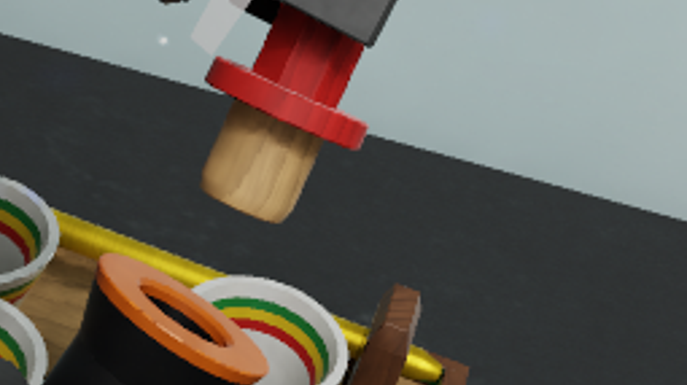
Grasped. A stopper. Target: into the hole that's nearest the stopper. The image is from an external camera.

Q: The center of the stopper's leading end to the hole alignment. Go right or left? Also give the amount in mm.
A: 2.3 mm right

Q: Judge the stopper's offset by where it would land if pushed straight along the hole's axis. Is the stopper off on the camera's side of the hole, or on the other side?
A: the other side

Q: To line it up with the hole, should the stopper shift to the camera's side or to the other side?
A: the camera's side

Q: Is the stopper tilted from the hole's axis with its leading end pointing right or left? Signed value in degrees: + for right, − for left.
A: 10

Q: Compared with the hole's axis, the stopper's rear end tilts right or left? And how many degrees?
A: 10° left
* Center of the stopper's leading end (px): [240, 205]
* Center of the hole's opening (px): [185, 312]
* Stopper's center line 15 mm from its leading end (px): [284, 109]
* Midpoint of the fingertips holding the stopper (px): [390, 11]
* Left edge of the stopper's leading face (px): [197, 186]
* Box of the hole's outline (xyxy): [140, 280, 231, 345]
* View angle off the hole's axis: 77°
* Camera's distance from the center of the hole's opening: 19.2 cm
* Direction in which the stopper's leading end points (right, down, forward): [-0.42, 0.91, -0.01]
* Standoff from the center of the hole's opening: 15.0 mm
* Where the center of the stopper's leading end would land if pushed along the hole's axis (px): [179, 292]
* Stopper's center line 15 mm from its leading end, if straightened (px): [300, 118]
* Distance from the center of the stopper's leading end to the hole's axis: 8.3 mm
